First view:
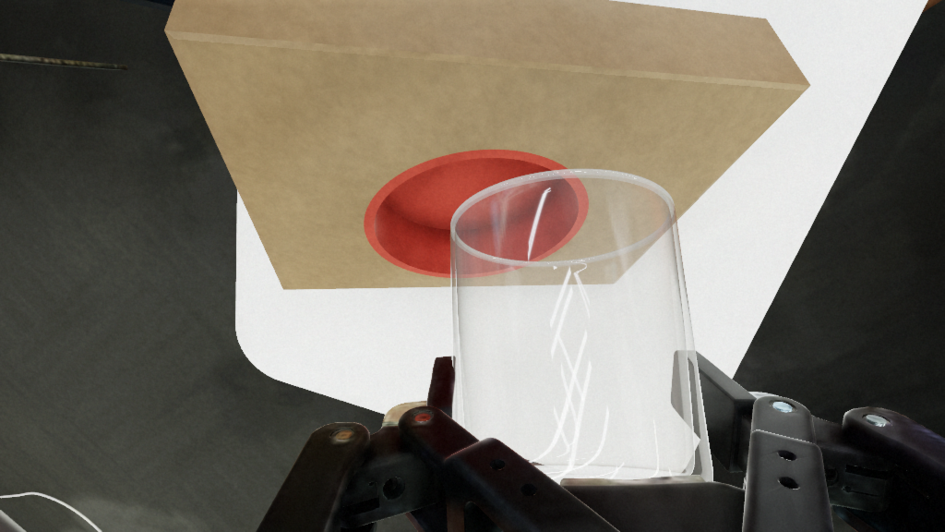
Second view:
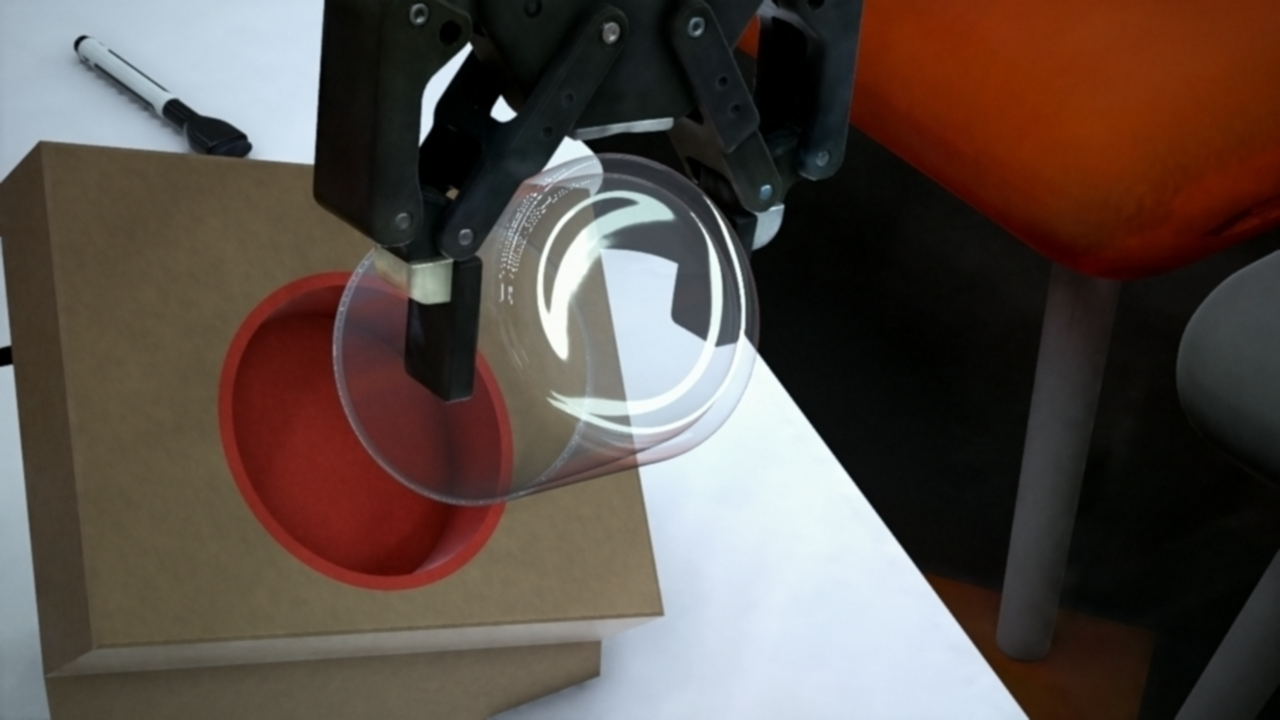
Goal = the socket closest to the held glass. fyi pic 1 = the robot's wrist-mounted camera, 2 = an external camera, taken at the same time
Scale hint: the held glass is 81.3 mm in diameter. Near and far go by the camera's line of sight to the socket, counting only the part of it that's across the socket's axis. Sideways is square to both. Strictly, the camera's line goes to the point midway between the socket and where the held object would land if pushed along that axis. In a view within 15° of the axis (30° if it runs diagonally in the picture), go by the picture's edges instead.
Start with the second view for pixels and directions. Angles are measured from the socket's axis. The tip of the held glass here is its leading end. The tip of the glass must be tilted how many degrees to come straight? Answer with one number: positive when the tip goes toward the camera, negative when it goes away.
+8°
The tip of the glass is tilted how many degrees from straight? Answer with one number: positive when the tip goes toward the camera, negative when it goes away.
-8°
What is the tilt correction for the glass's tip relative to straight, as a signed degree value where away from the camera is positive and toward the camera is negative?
-8°
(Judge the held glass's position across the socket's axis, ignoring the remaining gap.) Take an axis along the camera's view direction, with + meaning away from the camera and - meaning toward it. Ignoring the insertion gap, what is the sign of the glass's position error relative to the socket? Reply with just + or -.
+
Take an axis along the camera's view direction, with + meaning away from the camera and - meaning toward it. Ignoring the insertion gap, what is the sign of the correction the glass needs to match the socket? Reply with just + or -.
-
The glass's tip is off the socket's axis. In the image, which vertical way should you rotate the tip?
Down
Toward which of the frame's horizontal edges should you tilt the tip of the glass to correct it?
Toward the bottom edge
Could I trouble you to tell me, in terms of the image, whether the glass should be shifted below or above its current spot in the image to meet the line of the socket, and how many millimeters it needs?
Below, 2.4 mm
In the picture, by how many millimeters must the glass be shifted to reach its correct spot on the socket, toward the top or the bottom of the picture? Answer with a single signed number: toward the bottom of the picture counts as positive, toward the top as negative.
+2.4 mm
